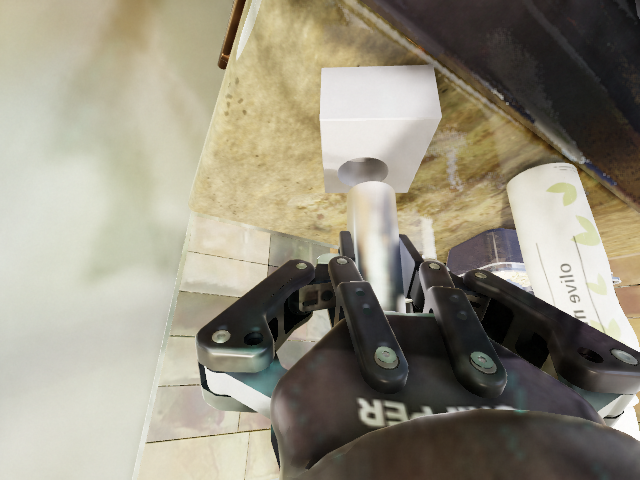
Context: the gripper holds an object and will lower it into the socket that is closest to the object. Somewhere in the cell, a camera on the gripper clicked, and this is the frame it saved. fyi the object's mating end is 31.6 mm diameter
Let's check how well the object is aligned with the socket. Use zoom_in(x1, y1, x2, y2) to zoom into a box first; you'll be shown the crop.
zoom_in(250, 60, 490, 300)
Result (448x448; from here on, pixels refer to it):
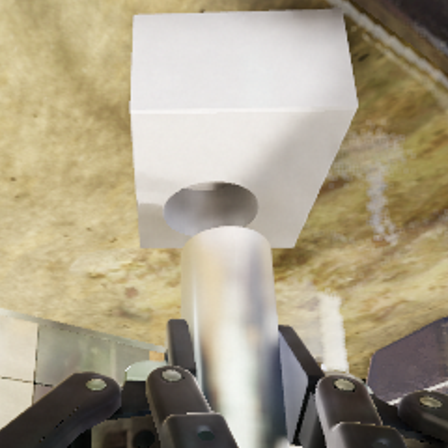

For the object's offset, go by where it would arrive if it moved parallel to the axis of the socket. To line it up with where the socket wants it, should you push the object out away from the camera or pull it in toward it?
Push out

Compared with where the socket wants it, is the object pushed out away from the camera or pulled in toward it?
Pulled in

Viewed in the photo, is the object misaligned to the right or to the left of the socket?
Right

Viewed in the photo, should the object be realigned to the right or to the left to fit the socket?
Left

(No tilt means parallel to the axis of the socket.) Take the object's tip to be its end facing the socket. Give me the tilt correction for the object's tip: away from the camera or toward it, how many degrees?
Toward the camera, 5°
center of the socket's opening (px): (210, 211)
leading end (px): (225, 253)
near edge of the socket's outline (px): (208, 181)
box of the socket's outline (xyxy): [162, 181, 258, 237]
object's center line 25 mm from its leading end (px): (227, 315)
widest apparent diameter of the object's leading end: 91 px
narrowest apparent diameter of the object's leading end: 51 px
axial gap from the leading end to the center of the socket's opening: 21.1 mm
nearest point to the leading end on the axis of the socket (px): (211, 261)
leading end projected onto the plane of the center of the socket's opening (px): (223, 203)
